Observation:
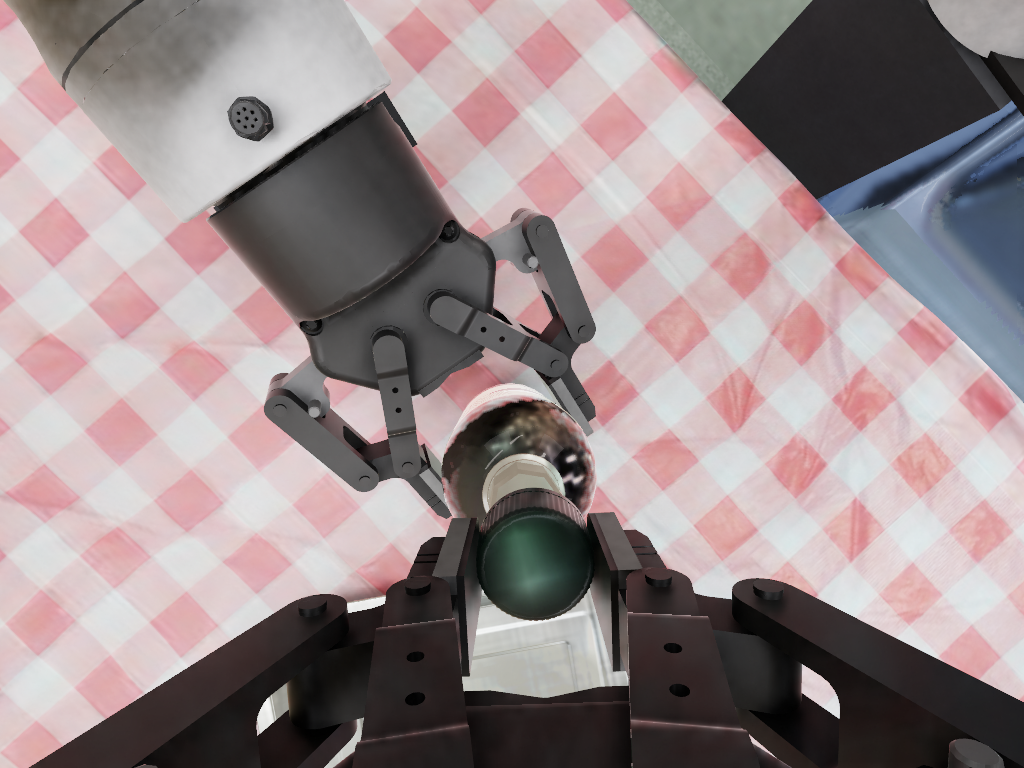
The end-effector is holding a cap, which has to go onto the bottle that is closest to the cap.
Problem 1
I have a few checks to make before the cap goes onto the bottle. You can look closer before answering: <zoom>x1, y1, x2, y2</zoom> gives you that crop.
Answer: <zoom>420, 450, 610, 640</zoom>
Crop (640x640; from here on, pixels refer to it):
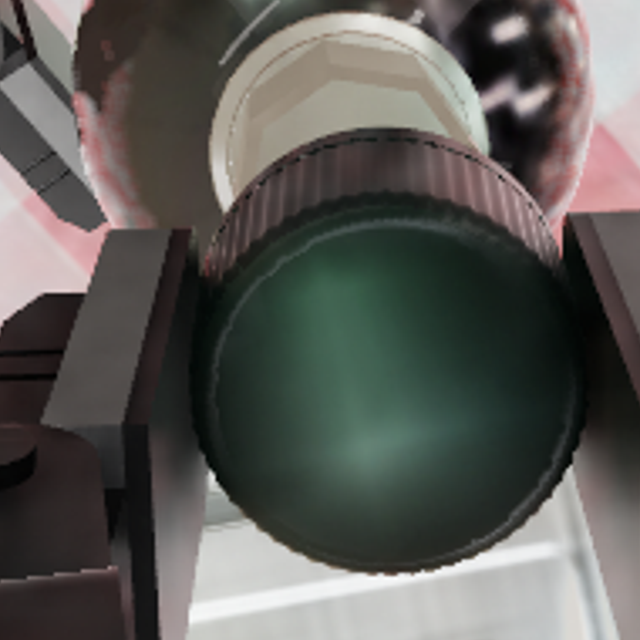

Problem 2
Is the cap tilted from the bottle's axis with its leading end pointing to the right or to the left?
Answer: Right

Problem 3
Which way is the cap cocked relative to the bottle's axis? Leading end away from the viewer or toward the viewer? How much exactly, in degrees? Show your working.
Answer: Leading end at (383, 302)
10 mm back along its center line: (387, 353)
If it were straight, that would be at (393, 343)
The difference has a component of 8.3 px away from the viewer
At about 12.94 px/mm, that's 8.3 / 12.94 = 0.6 mm
Its tail end leans asin(0.6 / 10) = 3° that way, so its leading end points toward the viewer
=> Toward, 3 degrees

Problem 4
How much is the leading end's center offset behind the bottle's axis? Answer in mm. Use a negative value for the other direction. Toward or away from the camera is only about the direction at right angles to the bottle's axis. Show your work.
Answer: Leading end at (383, 302), bottle at (359, 189)
Gap along the axis ≈ 28.6 mm
Pushed straight on, it lands at (361, 209)
Its miss has a component of 20.2 px away from the viewer
Scale that way ≈ 10.33 px/mm
Offset = 20.2 / 10.33 = 2.0 mm
=> 2.0

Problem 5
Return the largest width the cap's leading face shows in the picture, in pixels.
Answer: 366 px

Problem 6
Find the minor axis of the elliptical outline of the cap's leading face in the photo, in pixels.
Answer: 349 px

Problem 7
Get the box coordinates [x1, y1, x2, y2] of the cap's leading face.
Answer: [201, 126, 565, 475]

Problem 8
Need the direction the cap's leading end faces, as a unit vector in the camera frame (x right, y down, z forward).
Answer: [0.01, -0.12, 0.99]

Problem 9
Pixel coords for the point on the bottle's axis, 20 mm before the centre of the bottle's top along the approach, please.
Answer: (374, 248)

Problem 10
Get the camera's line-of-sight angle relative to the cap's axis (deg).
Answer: 22 degrees

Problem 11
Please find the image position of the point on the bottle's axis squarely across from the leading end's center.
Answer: (381, 278)

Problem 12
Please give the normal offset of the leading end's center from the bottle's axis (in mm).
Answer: 2.0 mm
